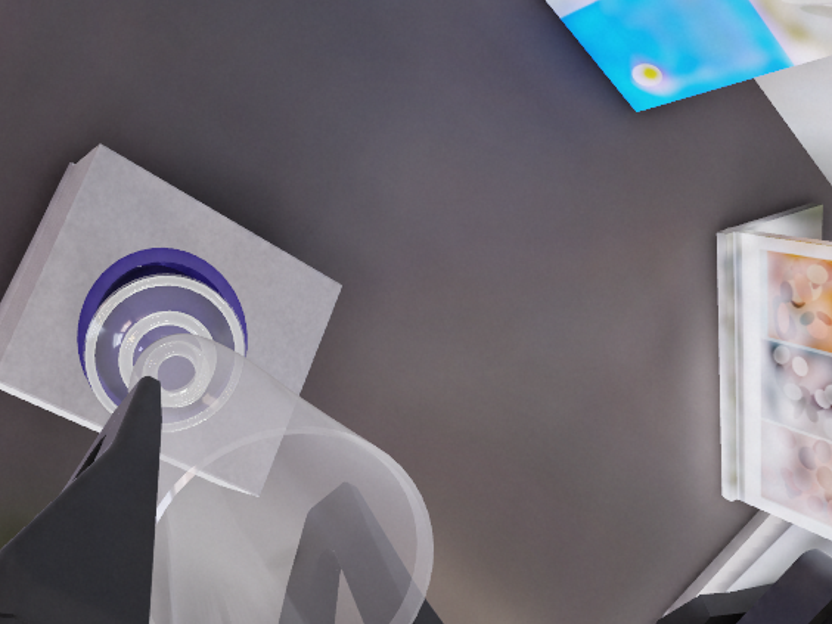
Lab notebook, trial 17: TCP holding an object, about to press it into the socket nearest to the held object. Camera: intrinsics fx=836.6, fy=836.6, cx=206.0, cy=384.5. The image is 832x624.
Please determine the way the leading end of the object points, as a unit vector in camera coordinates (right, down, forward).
[-0.18, -0.26, 0.95]
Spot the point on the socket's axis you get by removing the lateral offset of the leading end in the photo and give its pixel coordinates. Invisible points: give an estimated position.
(185, 337)
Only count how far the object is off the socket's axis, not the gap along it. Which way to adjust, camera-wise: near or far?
Far.
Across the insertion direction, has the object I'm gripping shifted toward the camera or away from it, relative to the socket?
It has shifted toward the camera.
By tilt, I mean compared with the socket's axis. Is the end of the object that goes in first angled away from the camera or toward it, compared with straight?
away
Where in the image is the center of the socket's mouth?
(166, 339)
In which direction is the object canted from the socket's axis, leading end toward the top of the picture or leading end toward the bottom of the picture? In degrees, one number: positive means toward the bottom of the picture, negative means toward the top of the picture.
-13
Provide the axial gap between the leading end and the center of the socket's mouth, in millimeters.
17.7 mm
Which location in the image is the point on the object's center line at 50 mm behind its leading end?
(190, 397)
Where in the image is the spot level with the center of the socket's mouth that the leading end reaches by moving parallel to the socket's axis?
(146, 355)
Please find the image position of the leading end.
(165, 354)
